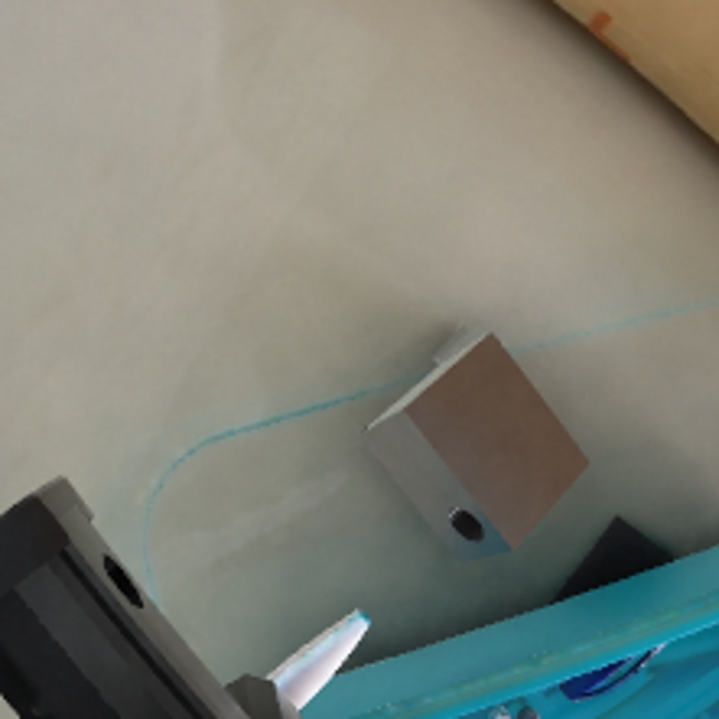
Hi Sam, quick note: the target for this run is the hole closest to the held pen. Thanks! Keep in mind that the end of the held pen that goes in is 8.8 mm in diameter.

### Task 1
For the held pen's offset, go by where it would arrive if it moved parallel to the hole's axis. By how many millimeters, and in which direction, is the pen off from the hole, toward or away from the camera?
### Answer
3.3 mm toward the camera
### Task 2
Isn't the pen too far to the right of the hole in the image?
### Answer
No
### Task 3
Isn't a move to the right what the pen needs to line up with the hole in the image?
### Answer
Yes
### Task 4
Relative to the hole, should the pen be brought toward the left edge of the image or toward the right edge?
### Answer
It should be brought toward the right edge.
